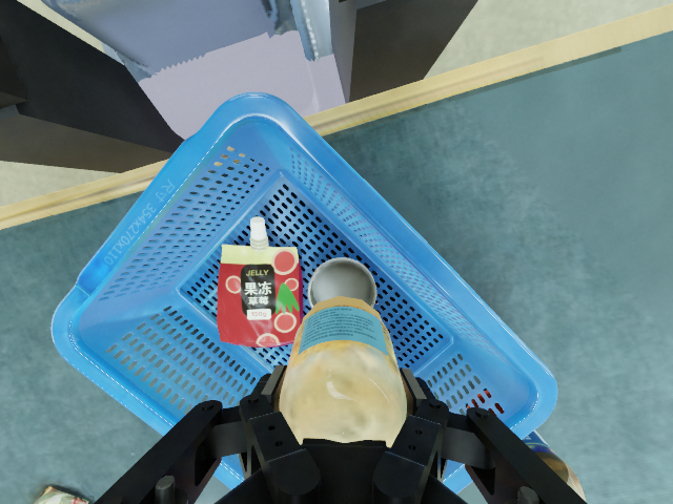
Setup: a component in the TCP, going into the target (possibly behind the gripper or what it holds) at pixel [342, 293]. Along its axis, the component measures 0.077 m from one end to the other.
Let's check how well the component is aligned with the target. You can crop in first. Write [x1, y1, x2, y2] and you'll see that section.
[170, 150, 480, 460]
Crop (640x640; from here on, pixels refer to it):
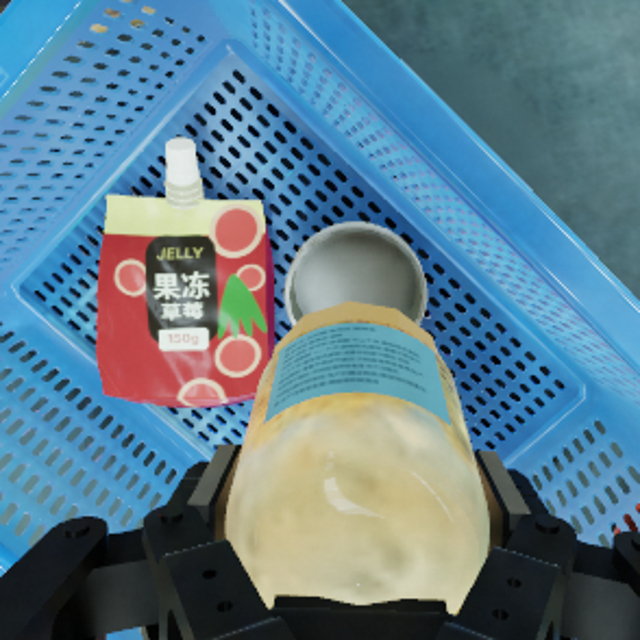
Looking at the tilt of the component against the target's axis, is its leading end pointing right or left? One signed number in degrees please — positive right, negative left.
0.3
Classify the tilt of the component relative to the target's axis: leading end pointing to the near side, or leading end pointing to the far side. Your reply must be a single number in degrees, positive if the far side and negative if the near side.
-7.6
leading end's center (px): (356,380)
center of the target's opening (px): (355,296)
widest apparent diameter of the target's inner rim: 132 px
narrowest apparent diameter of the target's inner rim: 125 px
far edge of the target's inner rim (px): (356,358)
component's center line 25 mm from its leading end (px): (356,427)
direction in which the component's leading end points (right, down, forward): [0.02, -0.32, 0.95]
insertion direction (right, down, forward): [0.02, -0.19, 0.98]
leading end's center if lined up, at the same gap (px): (356,370)
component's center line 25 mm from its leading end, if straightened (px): (357,418)
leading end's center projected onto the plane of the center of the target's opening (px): (355,303)
